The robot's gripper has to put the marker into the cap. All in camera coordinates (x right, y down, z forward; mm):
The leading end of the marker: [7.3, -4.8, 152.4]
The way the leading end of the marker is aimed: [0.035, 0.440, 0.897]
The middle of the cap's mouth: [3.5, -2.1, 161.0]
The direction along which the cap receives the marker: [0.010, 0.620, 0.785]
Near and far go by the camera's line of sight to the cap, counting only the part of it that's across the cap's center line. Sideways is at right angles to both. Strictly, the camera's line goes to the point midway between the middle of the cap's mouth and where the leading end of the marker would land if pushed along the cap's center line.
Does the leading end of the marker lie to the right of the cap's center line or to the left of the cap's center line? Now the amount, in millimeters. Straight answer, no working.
4.0 mm right
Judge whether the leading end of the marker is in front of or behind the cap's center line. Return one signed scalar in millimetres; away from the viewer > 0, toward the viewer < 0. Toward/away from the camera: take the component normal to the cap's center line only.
-3.0
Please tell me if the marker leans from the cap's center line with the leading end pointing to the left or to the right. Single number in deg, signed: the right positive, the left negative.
+0.9
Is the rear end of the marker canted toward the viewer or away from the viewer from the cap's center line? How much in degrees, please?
12.2 degrees toward
